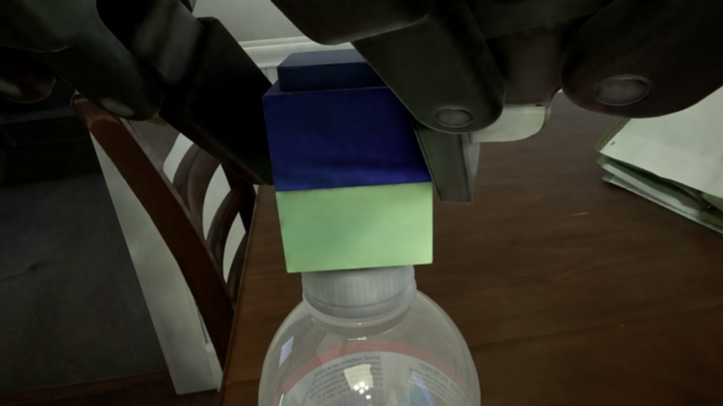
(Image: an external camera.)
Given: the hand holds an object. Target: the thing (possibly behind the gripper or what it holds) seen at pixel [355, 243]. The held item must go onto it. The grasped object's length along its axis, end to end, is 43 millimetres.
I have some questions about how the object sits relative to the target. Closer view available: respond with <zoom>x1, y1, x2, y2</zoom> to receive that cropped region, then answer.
<zoom>220, 20, 550, 350</zoom>
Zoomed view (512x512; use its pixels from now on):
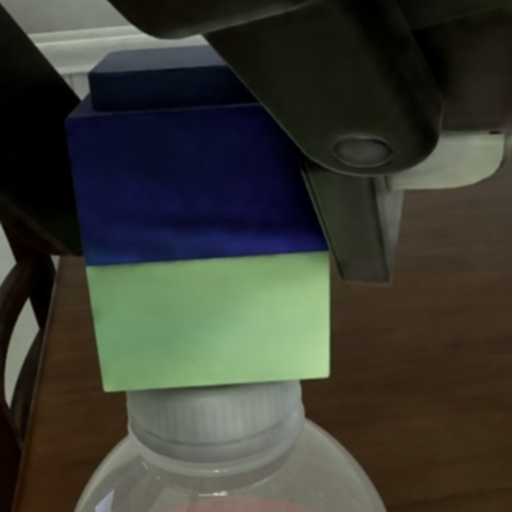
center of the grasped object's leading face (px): [214, 333]
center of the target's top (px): [209, 346]
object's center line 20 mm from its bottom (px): [206, 215]
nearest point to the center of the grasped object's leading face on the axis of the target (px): [208, 340]
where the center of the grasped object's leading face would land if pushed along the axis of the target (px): [215, 339]

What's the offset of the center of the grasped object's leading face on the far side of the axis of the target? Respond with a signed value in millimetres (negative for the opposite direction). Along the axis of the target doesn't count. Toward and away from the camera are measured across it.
2.1

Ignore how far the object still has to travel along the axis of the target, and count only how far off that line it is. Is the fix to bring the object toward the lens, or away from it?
Toward the lens, 2.1 mm.

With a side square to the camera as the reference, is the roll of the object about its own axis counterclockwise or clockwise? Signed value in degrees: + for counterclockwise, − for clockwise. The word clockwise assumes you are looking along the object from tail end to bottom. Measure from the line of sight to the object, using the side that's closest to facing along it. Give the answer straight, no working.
-1

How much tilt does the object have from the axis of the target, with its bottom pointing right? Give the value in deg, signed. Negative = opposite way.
-1

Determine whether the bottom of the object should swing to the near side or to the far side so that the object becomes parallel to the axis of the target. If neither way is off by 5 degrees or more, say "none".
none

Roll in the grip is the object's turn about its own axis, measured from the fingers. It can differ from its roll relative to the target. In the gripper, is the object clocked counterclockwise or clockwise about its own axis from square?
counterclockwise
